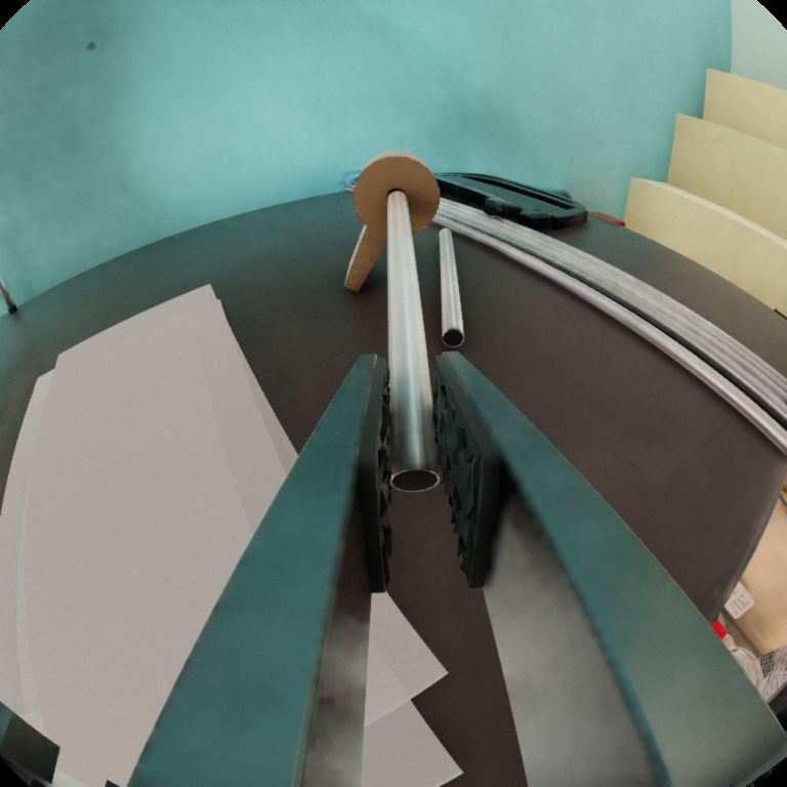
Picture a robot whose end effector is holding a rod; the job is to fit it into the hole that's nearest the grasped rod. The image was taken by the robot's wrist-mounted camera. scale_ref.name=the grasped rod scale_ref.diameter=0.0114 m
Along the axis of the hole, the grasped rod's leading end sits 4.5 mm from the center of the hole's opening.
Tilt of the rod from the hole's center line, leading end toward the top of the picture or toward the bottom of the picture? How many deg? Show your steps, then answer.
Leading end at (397,199)
50 mm back along its center line: (399,234)
If it were straight, that would be at (399,221)
The difference has a component of 12.6 px toward the bottom of the picture
At about 1.99 px/mm, that's 12.6 / 1.99 = 6.3 mm
Its rear end leans asin(6.3 / 50) = 7° that way, so its leading end points toward the top of the picture
Answer: 7° up
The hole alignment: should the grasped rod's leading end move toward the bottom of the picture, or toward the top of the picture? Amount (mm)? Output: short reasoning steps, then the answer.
Leading end at (397,199), hole at (396,197)
Gap along the axis ≈ 4.5 mm
Pushed straight in, it lands at (397,198)
Its miss has a component of 0.3 px toward the bottom of the picture
Scale that way ≈ 1.57 px/mm
Offset = 0.3 / 1.57 = 0.2 mm
Answer: 0.2 mm up
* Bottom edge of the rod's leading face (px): (397,208)
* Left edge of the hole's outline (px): (386,197)
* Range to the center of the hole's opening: 23.0 cm
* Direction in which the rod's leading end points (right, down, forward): [-0.02, -0.76, 0.65]
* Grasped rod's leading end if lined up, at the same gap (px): (396,199)
